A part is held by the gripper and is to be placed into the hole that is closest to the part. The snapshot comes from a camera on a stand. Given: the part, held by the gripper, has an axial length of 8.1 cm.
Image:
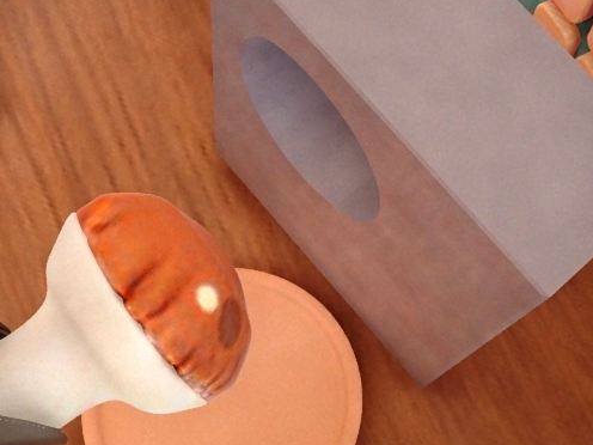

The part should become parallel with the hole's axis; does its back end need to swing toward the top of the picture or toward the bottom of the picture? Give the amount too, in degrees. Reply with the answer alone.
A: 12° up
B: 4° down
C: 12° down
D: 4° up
B

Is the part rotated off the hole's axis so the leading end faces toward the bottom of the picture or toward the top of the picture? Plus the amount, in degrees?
4° down

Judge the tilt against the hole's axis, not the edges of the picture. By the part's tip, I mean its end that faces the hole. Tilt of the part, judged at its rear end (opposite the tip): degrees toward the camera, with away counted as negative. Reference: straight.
-3°

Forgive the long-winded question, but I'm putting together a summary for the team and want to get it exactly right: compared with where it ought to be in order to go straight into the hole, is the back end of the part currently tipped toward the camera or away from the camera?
Away

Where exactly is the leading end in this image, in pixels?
(223,254)

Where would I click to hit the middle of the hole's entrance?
(307,132)

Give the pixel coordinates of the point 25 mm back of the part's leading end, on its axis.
(125,319)

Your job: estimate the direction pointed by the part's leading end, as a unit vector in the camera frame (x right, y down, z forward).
[0.79, -0.54, 0.29]

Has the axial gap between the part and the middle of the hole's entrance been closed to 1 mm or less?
no

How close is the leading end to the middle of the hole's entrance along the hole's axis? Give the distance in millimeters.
32.3 mm

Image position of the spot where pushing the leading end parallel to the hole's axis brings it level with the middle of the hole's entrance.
(333,170)
